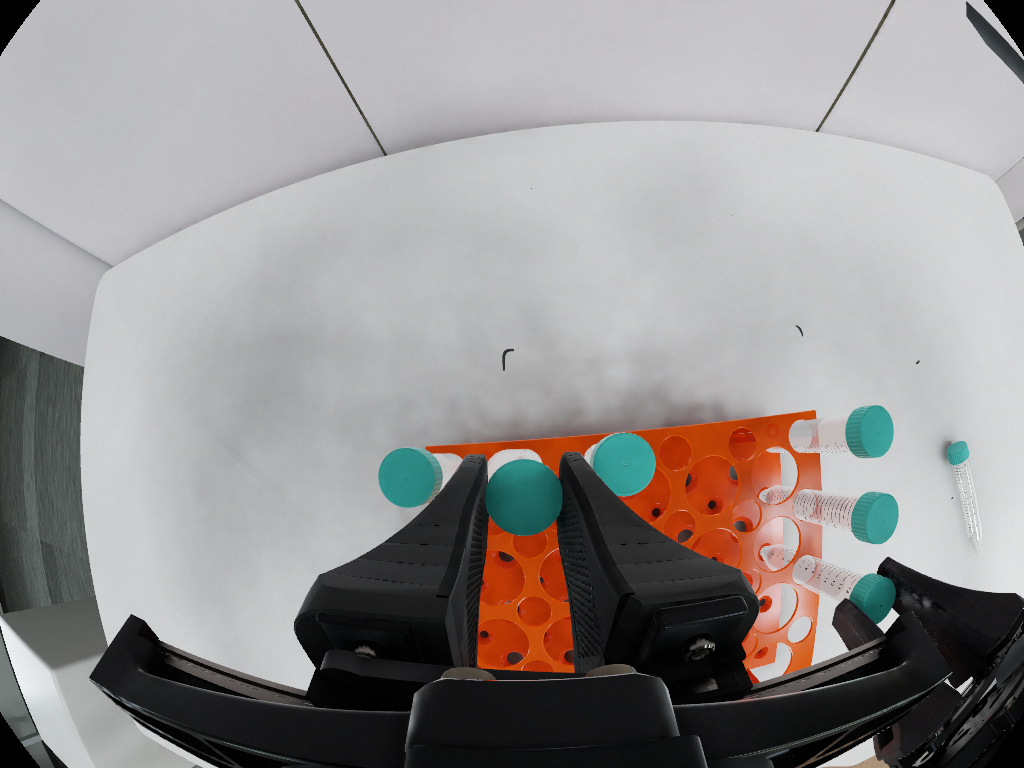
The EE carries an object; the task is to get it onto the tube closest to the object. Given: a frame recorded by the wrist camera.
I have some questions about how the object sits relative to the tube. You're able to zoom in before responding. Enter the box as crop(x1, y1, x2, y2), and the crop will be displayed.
crop(440, 410, 580, 550)
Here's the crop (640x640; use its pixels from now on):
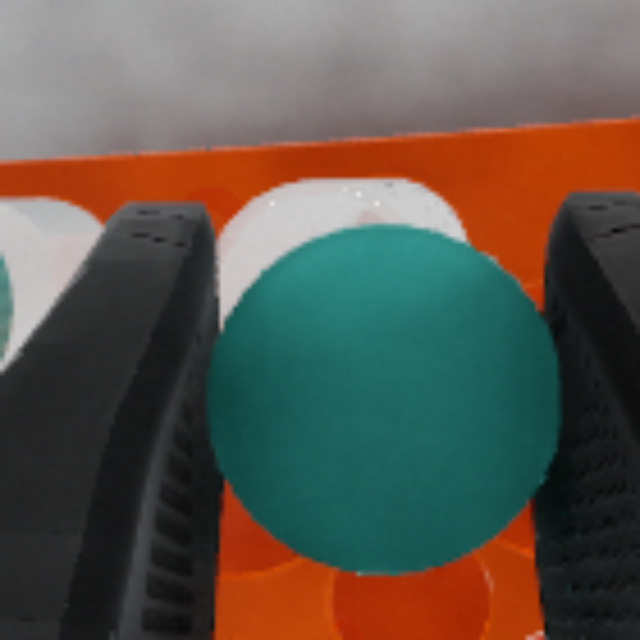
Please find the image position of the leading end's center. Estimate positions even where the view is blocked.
(381, 390)
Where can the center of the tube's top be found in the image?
(317, 295)
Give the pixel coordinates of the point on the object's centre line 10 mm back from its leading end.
(385, 401)
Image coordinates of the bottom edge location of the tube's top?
(317, 411)
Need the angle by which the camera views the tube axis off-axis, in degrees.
7°
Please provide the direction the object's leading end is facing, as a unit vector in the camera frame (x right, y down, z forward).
[0.00, 0.20, 0.98]
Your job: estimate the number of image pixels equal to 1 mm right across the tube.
13.9
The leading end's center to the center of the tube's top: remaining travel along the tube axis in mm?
Unclear from nearly end-on: roughly 8 to 22 mm. A look from the side would settle it.
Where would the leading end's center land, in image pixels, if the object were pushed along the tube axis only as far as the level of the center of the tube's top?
(398, 367)
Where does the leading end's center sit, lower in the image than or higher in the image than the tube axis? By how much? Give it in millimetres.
lower, 5.2 mm
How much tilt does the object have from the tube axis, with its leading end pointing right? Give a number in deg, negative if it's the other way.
-6
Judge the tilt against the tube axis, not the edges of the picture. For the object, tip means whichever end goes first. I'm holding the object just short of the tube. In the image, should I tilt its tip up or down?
Up
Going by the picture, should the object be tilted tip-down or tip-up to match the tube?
tip-up
